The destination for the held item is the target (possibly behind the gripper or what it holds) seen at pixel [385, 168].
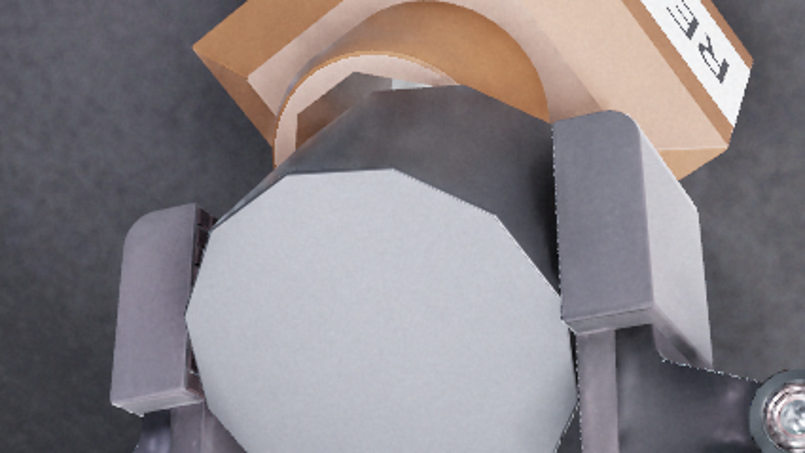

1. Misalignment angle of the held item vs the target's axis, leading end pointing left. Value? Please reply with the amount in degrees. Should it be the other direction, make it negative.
0

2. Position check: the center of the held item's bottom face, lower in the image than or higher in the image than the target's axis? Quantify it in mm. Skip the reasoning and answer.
6.8 mm lower

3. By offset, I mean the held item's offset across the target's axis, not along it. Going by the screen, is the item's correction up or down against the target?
The correction is up on the screen.

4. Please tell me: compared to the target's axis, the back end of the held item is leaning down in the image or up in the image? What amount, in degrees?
1 degree down

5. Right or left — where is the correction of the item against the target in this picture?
Left

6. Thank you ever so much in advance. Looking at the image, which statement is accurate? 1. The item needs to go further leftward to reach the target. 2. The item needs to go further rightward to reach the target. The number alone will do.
1
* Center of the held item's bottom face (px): (449, 251)
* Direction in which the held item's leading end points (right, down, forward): [0.20, -0.39, 0.90]
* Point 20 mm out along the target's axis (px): (312, 245)
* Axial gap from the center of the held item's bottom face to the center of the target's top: 3.9 mm
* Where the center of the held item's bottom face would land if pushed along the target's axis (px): (459, 236)
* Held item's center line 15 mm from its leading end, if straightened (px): (402, 317)
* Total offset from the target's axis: 10.1 mm
